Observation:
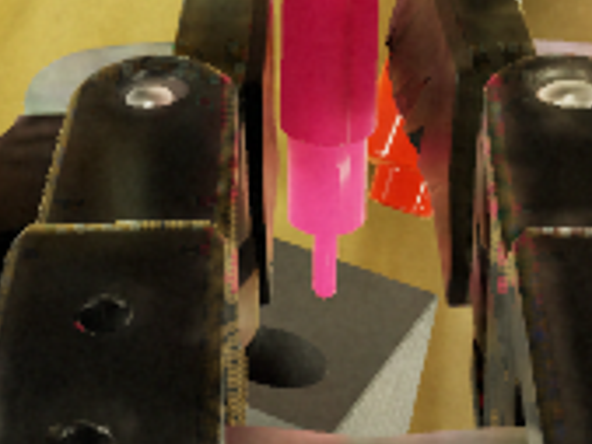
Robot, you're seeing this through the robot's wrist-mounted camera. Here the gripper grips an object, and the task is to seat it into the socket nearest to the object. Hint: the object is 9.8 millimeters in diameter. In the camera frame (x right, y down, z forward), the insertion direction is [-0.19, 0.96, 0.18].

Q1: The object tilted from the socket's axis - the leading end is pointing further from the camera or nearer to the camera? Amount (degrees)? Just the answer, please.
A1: Further, 8 degrees
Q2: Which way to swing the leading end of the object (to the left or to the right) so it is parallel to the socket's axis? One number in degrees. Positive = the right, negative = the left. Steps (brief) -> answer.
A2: Leading end at (324, 296)
30 mm back along its center line: (328, 33)
If it were straight, that would be at (382, 27)
The difference has a component of 51.2 px to the left
At about 9.95 px/mm, that's 51.2 / 9.95 = 5.1 mm
Its rear end leans asin(5.1 / 30) = 10° that way, so its leading end points to the right
Answer: -10
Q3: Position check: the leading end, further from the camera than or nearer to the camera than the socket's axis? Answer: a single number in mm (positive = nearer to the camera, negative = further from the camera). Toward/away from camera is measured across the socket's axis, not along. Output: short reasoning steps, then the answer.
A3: Leading end at (324, 296), socket at (270, 355)
Gap along the axis ≈ 7.2 mm
Pushed straight in, it lands at (311, 357)
Its miss has a component of 7.4 px further from the camera
Scale that way ≈ 4.56 px/mm
Offset = 7.4 / 4.56 = 1.6 mm
Answer: -1.6
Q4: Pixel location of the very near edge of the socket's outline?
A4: (263, 385)
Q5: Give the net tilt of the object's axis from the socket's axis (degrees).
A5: 13 degrees
